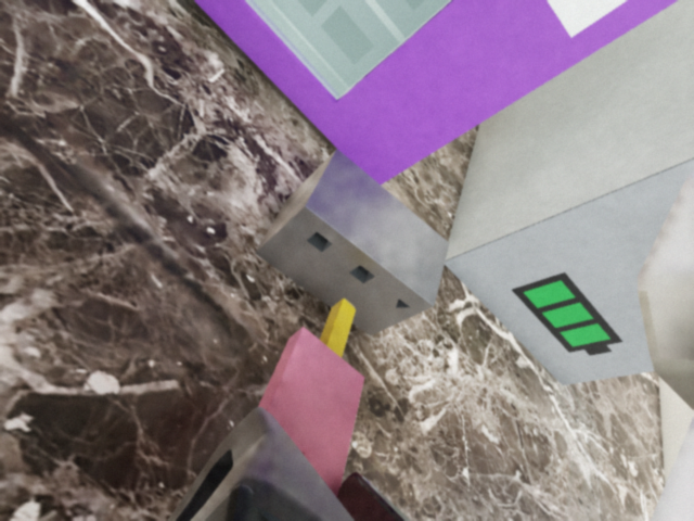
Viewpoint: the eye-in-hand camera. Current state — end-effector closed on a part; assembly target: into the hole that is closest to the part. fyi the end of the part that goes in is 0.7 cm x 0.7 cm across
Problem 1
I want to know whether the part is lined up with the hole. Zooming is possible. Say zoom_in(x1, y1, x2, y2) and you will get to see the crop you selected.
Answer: zoom_in(270, 220, 430, 380)
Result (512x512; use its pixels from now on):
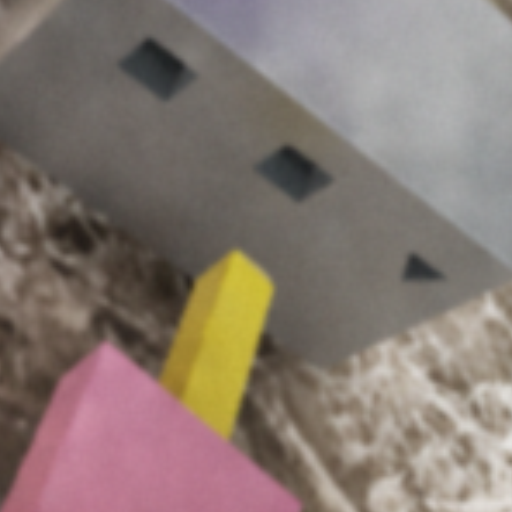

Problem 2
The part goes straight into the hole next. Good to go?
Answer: No. Swing the part's tail end 2° left and 19° away from the camera, pivoting on its leading end. Shift the part 2 mm right and 5 mm toward the camera. Then guide it straight in.
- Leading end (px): (239, 270)
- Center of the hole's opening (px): (293, 173)
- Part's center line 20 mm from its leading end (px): (205, 374)
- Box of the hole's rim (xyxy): [251, 143, 335, 203]
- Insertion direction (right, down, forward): [0.30, -0.71, 0.63]
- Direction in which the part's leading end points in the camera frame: [0.19, -0.50, 0.85]
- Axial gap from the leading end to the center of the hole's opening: 13 mm
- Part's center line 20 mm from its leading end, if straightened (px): (185, 406)
